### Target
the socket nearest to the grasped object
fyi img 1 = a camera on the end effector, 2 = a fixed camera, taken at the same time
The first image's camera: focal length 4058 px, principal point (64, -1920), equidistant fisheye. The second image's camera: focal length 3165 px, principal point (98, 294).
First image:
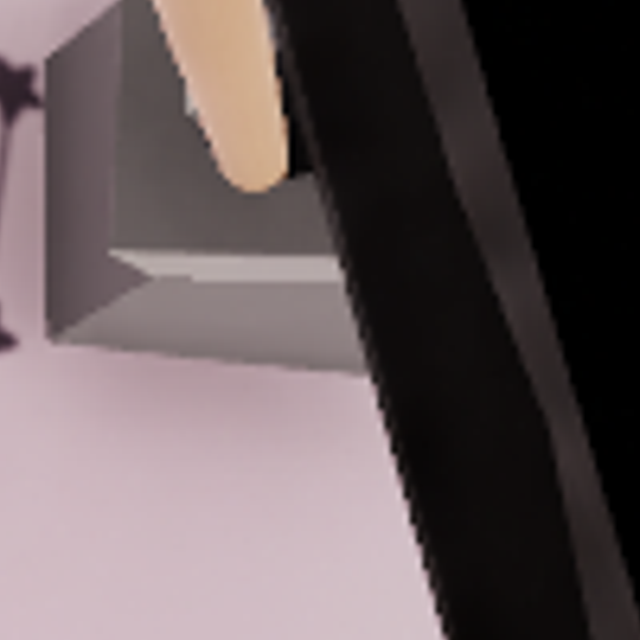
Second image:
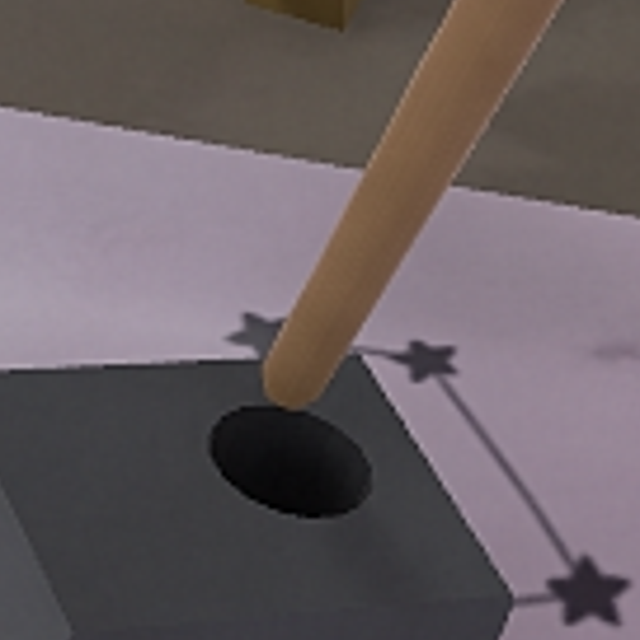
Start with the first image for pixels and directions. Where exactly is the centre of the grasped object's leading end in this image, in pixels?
(255, 163)
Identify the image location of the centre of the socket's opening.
(274, 95)
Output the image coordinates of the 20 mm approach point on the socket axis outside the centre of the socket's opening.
(261, 67)
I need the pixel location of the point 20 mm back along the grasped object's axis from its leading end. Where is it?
(231, 80)
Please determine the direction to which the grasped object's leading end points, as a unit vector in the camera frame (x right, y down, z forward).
[0.11, 0.68, 0.73]
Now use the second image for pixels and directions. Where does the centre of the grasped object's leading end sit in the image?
(285, 391)
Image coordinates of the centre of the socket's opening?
(290, 460)
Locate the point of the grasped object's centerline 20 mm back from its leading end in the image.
(412, 168)
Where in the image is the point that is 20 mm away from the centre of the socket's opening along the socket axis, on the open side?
(387, 199)
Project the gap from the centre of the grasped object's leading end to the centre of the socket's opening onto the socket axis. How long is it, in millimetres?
1.8 mm
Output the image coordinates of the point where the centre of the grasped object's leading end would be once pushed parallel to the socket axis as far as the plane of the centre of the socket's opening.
(277, 413)
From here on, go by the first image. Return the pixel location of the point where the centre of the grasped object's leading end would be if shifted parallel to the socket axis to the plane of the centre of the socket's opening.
(256, 165)
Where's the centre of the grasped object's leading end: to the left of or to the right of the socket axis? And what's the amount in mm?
1.1 mm left
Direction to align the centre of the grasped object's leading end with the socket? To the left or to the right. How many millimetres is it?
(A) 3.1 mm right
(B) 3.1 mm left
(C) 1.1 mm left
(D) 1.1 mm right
D
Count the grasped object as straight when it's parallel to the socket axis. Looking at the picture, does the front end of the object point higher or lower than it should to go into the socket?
lower
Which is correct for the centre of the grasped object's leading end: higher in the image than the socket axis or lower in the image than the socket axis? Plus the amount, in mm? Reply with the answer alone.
4.2 mm lower
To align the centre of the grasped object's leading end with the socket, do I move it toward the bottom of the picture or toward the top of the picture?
up
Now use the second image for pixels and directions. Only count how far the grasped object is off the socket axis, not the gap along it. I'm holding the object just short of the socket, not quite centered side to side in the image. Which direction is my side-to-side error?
Leftward.
